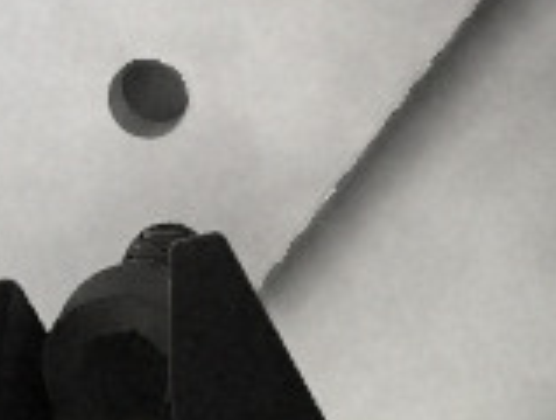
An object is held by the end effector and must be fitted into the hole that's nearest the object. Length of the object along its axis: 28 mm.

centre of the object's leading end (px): (170, 263)
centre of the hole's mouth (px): (148, 98)
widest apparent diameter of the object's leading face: 89 px
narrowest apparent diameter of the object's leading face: 84 px
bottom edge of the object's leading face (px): (170, 306)
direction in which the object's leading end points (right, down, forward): [0.08, -0.18, 0.98]
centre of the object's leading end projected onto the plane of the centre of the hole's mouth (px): (203, 185)
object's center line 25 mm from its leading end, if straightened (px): (129, 357)
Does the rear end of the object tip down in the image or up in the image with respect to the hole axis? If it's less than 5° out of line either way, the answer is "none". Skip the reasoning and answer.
none
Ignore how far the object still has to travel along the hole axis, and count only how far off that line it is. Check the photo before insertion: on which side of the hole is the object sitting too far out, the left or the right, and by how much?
The right, 6.2 mm
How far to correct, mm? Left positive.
6.2 mm
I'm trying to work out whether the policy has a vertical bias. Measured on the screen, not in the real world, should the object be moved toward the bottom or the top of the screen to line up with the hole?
Top
